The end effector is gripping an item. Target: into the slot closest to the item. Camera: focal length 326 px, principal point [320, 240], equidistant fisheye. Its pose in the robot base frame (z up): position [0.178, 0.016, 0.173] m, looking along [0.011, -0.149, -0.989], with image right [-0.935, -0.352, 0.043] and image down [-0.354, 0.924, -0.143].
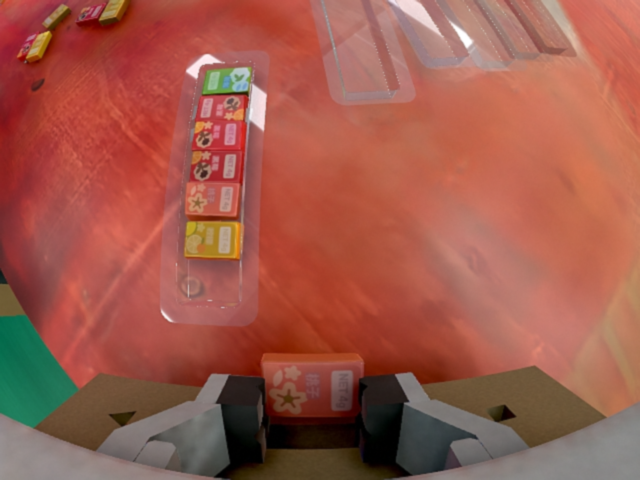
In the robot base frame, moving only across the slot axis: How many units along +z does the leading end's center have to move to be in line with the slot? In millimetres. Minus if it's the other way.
+0.2
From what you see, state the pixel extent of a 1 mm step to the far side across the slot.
2.1
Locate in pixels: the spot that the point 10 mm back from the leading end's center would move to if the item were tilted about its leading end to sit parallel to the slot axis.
[311, 385]
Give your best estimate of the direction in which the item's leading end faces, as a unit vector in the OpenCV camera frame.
[0.00, 1.00, 0.00]
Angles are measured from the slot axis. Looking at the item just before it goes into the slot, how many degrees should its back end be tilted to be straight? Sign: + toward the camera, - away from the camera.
+5.1°
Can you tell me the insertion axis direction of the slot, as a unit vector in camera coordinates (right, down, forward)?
[0.00, 1.00, 0.09]
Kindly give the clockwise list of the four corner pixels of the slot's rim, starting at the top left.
[259, 423], [363, 422], [369, 446], [254, 448]
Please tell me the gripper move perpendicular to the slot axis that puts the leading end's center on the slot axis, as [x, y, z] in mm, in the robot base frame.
[0.2, 0.1, 0.2]
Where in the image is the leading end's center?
[312, 415]
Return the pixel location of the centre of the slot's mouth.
[311, 436]
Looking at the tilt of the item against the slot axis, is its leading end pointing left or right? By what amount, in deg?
0.3 degrees left
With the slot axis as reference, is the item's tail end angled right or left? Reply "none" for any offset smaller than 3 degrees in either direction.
none
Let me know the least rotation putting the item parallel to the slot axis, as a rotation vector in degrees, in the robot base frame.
[-5, -2, 0]
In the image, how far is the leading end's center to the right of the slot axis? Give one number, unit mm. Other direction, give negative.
+0.2
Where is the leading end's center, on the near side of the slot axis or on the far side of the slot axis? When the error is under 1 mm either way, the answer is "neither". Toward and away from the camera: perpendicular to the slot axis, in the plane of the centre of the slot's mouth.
neither
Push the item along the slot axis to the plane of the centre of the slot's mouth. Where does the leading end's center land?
[312, 436]
